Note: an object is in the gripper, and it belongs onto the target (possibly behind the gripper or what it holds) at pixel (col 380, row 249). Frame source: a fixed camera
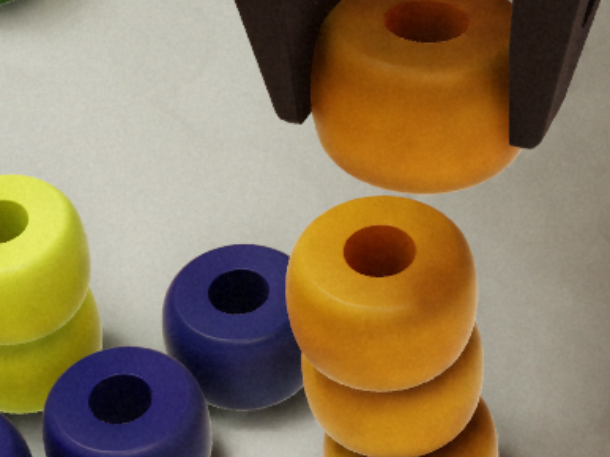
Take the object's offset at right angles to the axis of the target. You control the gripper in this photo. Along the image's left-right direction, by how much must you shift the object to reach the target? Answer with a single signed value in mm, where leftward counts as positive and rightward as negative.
+6 mm
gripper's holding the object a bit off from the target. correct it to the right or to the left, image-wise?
to the left
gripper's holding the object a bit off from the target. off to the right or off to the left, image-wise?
to the right
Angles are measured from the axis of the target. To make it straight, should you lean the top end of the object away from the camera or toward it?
toward
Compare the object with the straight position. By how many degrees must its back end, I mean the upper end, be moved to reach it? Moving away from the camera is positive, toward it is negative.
-9°
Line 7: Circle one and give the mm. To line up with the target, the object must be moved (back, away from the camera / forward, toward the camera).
Back, away from the camera, 10 mm
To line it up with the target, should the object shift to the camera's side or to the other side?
the other side
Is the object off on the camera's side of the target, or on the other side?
the camera's side
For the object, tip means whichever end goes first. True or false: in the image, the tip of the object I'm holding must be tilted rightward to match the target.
True
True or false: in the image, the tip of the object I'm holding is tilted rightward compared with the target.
False
